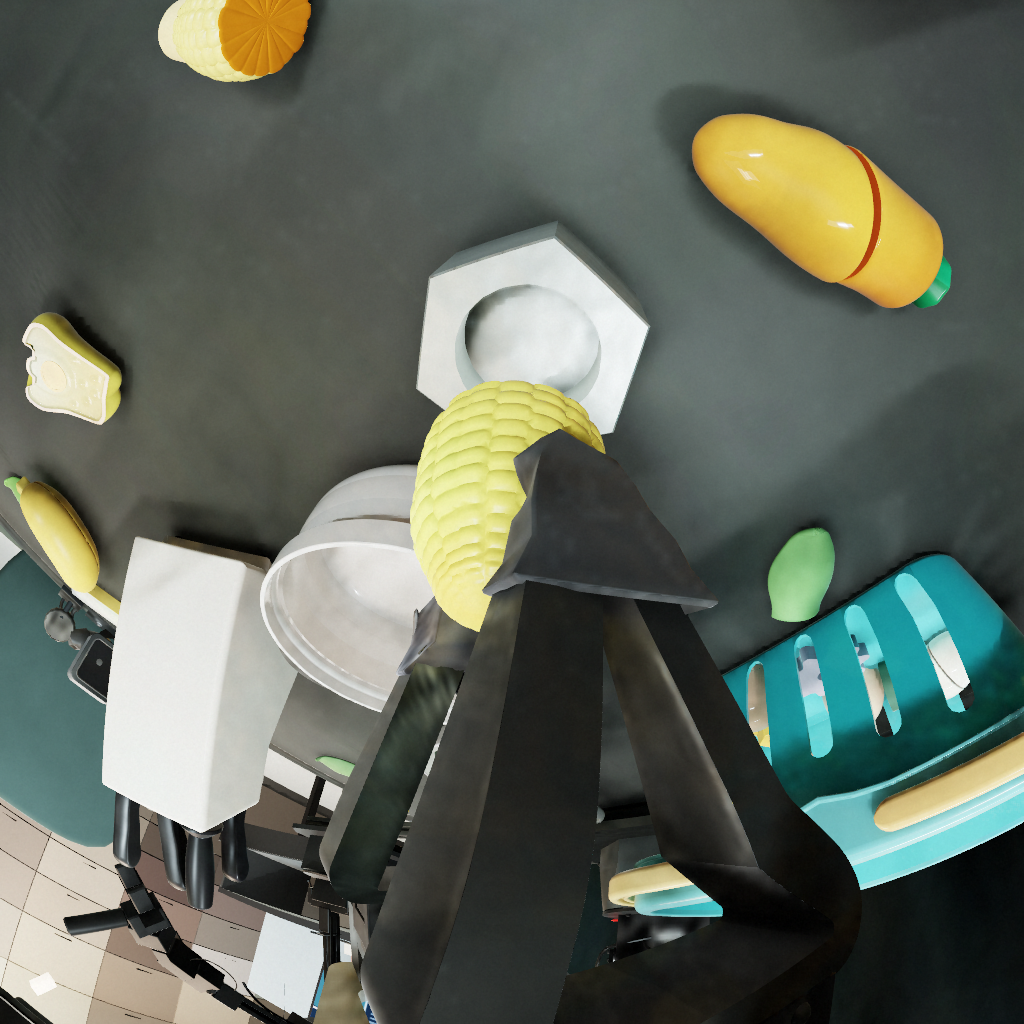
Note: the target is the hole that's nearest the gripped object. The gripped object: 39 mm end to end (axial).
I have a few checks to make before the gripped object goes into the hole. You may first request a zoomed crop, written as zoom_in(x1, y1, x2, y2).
zoom_in(290, 180, 690, 580)
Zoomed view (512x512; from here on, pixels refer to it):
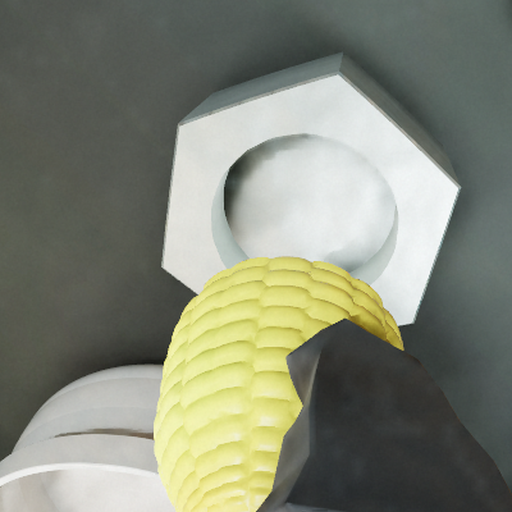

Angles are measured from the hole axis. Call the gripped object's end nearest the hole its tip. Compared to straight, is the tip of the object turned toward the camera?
Yes

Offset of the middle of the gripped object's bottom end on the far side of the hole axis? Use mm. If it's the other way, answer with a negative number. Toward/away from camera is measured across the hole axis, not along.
6.9

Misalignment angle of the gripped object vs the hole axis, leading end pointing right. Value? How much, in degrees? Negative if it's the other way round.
-1.1

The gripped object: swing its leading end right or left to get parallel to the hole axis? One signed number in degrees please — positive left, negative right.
-1.1

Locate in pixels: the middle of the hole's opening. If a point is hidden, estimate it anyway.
(303, 226)

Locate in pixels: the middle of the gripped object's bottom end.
(287, 353)

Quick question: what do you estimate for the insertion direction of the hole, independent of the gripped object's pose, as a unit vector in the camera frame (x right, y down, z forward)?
[0.11, -0.64, 0.76]

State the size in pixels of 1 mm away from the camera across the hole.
4.5

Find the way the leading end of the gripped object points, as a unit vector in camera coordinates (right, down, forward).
[0.10, -0.71, 0.70]

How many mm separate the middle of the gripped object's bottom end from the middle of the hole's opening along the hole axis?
36.0 mm

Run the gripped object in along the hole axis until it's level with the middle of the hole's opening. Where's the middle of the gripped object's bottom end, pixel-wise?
(306, 258)

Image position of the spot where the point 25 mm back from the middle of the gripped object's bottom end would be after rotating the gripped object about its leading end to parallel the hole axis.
(267, 460)
